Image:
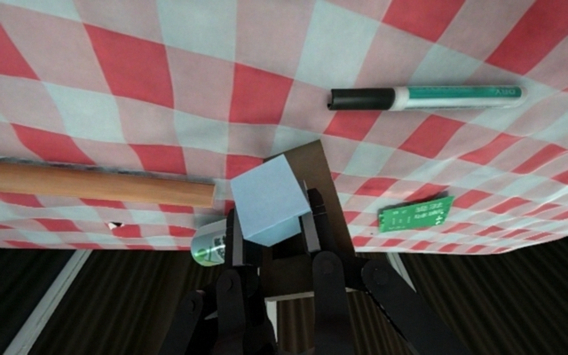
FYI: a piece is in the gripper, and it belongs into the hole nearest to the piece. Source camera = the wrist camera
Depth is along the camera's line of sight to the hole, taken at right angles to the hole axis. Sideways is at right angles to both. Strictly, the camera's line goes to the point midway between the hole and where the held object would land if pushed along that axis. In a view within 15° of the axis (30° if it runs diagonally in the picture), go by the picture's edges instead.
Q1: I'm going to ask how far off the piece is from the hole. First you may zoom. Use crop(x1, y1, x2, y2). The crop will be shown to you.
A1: crop(220, 160, 380, 320)
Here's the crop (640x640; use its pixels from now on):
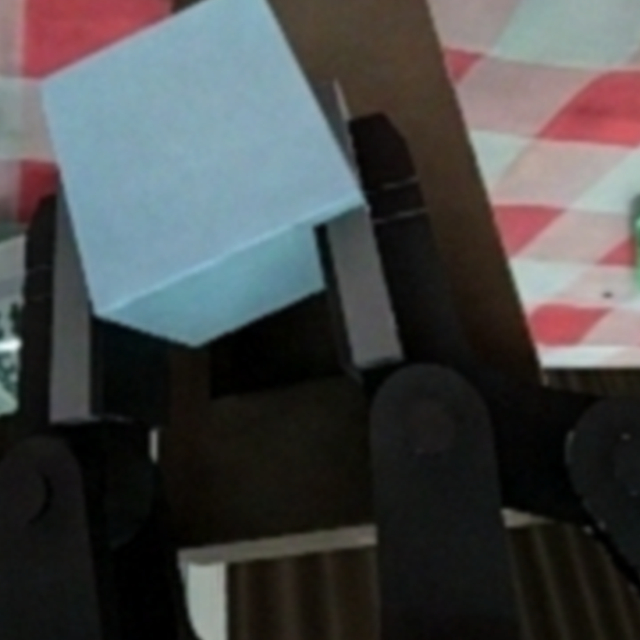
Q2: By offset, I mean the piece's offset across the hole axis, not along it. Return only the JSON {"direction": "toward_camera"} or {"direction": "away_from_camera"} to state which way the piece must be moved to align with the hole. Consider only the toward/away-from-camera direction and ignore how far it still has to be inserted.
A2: {"direction": "toward_camera"}
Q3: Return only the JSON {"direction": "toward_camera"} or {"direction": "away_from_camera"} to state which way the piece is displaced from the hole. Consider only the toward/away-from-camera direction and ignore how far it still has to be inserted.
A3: {"direction": "away_from_camera"}
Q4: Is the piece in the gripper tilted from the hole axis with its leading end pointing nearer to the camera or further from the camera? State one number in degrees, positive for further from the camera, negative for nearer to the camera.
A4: 14
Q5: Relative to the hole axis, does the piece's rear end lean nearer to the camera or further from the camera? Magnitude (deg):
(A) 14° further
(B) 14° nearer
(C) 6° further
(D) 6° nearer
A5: B
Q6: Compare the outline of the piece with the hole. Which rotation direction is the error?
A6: Counterclockwise
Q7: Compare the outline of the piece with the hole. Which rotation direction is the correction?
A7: Clockwise
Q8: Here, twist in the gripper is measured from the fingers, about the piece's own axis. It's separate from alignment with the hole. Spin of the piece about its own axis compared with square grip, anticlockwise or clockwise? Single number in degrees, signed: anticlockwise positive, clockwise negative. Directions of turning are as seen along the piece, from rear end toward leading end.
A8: 13
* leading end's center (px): (253, 205)
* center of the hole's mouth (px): (310, 259)
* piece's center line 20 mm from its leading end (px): (217, 167)
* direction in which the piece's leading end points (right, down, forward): [0.26, 0.44, 0.86]
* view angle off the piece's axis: 23°
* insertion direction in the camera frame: [0.38, 0.60, 0.71]
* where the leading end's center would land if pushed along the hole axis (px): (271, 227)
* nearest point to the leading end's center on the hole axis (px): (293, 237)
